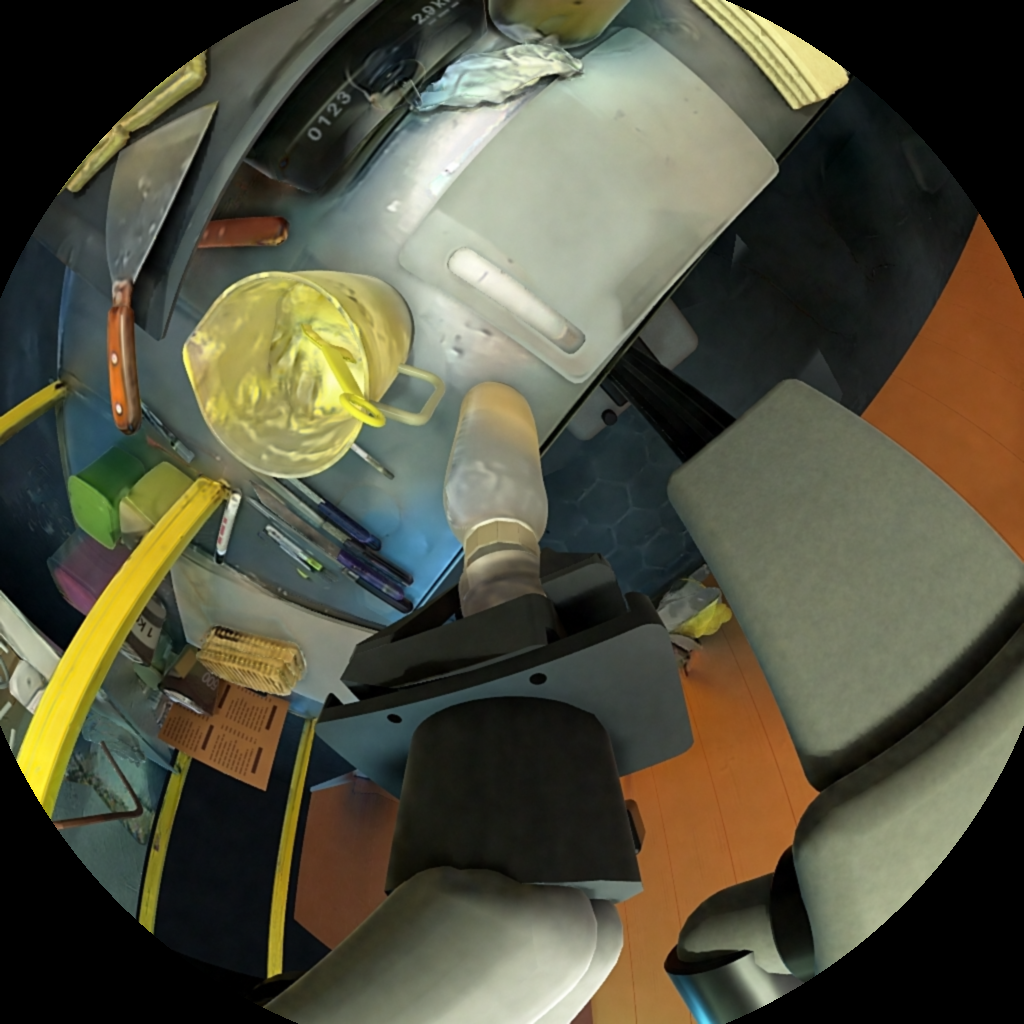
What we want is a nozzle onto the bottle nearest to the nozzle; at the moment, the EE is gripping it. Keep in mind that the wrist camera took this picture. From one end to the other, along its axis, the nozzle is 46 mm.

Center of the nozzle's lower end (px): [503, 581]
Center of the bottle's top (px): [502, 570]
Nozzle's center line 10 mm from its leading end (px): [506, 597]
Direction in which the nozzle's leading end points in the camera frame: [-0.13, -0.60, 0.79]
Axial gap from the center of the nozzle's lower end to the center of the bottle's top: 8 mm
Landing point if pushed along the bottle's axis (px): [503, 570]
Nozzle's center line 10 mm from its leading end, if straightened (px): [504, 597]
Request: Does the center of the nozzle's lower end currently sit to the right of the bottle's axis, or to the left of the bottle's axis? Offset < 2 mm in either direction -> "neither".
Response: neither
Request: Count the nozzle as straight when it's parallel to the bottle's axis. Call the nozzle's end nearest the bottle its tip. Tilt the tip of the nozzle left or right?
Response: Right
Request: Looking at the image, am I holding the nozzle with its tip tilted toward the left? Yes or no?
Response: Yes
